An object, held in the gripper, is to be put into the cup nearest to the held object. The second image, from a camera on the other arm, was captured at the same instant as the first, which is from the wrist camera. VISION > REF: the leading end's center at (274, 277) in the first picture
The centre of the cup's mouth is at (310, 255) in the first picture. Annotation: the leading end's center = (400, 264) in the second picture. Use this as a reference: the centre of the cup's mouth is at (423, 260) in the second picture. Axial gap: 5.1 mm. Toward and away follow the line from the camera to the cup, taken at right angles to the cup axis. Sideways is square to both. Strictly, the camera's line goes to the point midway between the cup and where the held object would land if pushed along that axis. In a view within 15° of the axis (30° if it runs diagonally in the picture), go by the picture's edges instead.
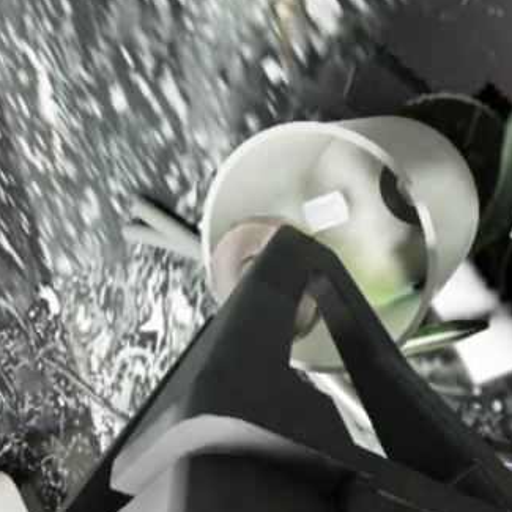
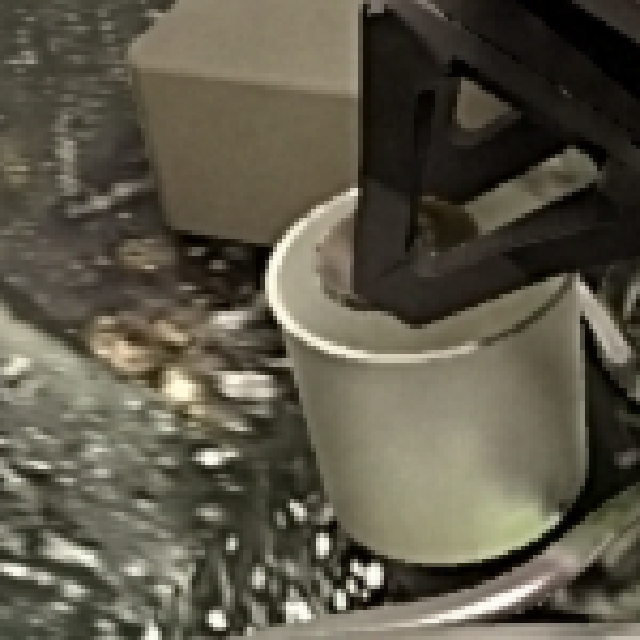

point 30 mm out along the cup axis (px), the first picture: (245, 293)
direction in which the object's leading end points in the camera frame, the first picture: [0.47, -0.31, 0.83]
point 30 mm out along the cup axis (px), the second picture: (403, 126)
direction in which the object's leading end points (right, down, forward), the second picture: [0.07, 0.67, 0.74]
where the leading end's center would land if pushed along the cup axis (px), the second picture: (403, 286)
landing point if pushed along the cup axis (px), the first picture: (284, 272)
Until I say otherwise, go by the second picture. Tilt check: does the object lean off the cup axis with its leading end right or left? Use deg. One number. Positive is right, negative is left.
2
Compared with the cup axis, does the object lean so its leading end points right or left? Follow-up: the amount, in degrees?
right, 2°
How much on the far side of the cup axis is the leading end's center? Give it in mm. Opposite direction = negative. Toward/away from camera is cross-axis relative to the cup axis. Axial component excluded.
-7
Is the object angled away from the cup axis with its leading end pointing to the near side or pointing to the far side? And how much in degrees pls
0°
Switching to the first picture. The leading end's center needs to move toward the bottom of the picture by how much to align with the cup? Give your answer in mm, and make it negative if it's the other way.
0
